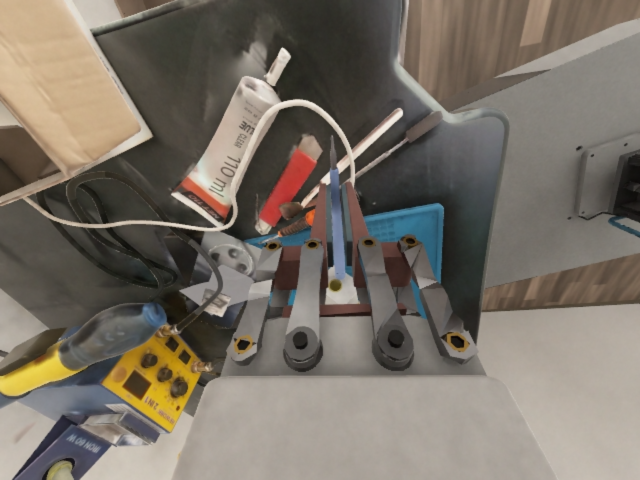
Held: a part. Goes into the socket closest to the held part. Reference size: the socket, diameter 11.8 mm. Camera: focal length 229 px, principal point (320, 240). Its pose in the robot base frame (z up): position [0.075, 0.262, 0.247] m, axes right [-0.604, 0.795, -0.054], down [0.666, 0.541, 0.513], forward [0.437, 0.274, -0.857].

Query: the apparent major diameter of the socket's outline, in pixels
11 px

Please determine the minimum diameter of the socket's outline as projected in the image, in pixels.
11 px

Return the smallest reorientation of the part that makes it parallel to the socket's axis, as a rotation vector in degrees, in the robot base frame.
[-5, 6, 1]

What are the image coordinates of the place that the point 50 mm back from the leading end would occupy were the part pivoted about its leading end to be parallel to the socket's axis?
(337, 251)

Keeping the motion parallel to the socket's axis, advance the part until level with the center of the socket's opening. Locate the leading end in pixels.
(340, 277)

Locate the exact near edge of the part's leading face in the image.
(340, 280)

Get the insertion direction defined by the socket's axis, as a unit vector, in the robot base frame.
[0.66, 0.62, -0.43]

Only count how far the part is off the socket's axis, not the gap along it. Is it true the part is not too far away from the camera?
No

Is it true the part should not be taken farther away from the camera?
Yes

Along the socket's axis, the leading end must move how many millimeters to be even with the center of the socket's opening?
Can't tell exactly from this far: about 0 to 20 mm. A closer look would help.

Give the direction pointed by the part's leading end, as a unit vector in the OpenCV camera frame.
[0.10, 0.67, 0.74]

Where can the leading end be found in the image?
(340, 275)

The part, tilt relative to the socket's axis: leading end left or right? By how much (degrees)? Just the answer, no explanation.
left, 1.4°

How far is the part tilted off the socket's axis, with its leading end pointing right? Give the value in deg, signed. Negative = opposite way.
-1.4

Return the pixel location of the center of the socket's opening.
(335, 285)

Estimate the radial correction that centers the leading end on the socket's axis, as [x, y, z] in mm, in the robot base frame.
[6.6, -1.7, 7.7]

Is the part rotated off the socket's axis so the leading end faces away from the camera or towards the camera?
towards

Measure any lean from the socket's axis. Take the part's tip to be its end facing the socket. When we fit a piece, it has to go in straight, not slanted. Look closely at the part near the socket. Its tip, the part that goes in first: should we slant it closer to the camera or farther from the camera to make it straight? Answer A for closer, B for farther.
B

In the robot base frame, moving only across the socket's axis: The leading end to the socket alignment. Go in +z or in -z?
+z
